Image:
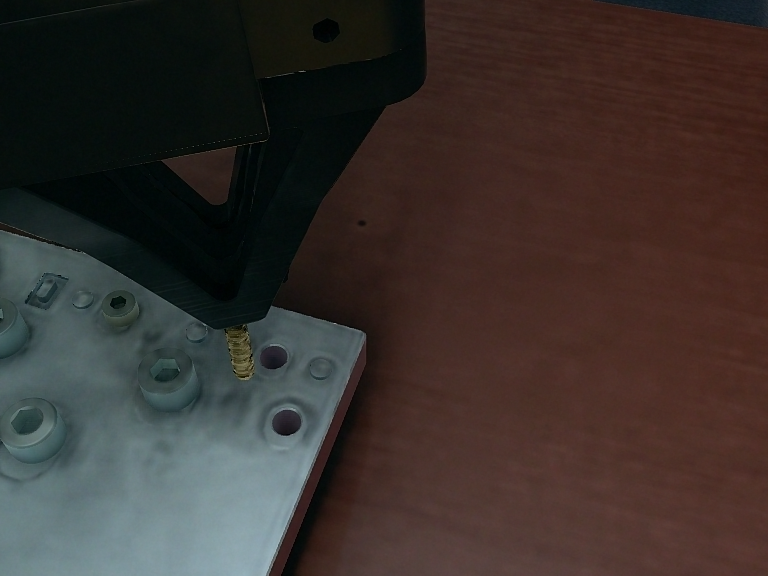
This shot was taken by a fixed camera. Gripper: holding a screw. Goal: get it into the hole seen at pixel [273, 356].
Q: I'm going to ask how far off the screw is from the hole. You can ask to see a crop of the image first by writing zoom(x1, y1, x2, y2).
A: zoom(170, 310, 320, 460)
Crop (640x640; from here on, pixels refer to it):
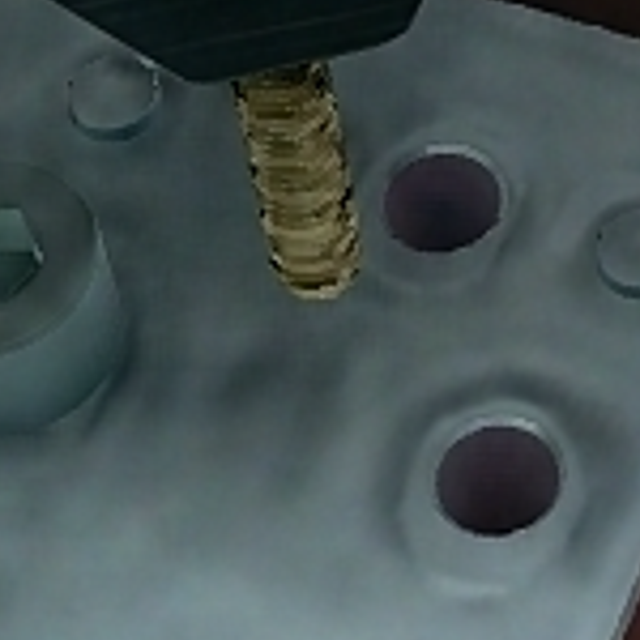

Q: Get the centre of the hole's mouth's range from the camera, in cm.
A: 21.1 cm

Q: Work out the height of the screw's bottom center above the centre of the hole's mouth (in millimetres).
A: 4

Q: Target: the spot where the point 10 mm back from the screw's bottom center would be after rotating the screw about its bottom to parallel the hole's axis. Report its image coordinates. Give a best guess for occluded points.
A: (299, 172)

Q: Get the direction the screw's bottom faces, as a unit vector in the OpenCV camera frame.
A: [-0.01, 0.63, 0.78]

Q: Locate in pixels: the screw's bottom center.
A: (321, 274)

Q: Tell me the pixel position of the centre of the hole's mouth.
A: (442, 198)

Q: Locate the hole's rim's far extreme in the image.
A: (432, 150)

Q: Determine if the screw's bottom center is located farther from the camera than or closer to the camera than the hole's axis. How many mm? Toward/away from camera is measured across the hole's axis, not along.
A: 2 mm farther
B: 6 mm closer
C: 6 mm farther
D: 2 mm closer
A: B

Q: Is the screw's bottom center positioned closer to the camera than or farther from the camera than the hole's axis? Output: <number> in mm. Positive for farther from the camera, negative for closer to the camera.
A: -6

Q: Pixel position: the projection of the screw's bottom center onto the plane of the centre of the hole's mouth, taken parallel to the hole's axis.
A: (329, 309)

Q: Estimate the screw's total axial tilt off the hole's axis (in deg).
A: 2.0
